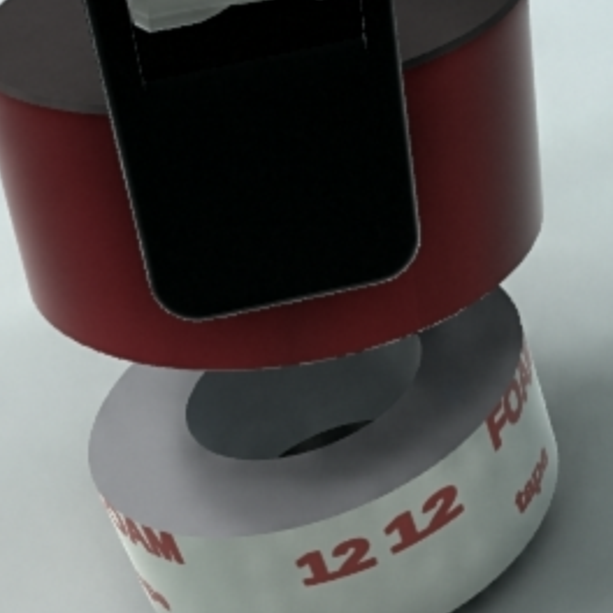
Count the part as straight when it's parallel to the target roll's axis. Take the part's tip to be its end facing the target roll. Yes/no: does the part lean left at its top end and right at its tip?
no
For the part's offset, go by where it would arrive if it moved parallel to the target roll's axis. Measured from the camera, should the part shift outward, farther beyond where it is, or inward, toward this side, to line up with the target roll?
Inward
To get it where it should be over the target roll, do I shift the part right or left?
left
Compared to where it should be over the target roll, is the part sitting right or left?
right
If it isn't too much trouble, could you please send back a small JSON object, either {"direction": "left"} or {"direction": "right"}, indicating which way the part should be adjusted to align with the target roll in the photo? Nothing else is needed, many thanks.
{"direction": "left"}
